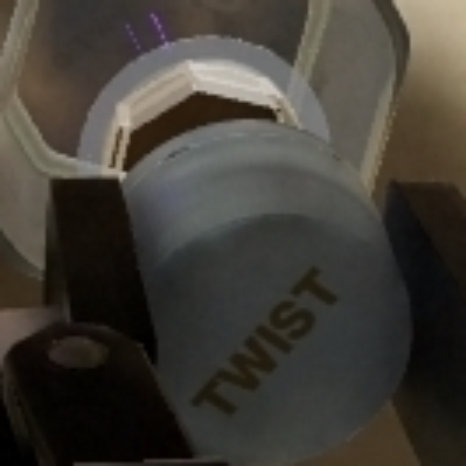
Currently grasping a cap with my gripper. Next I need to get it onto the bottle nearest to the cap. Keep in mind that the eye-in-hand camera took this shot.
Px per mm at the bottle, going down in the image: 8.5
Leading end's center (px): (234, 248)
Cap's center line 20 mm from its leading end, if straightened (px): (250, 294)
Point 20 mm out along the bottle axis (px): (228, 228)
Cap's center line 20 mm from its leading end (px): (266, 337)
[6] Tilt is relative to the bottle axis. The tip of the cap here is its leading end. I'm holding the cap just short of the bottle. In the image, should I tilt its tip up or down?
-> Down
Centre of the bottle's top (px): (214, 190)
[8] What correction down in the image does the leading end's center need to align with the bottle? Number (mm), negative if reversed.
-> -5.4
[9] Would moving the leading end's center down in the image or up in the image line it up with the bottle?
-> Up
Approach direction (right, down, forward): [0.07, -0.11, 0.99]
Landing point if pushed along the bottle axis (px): (229, 236)
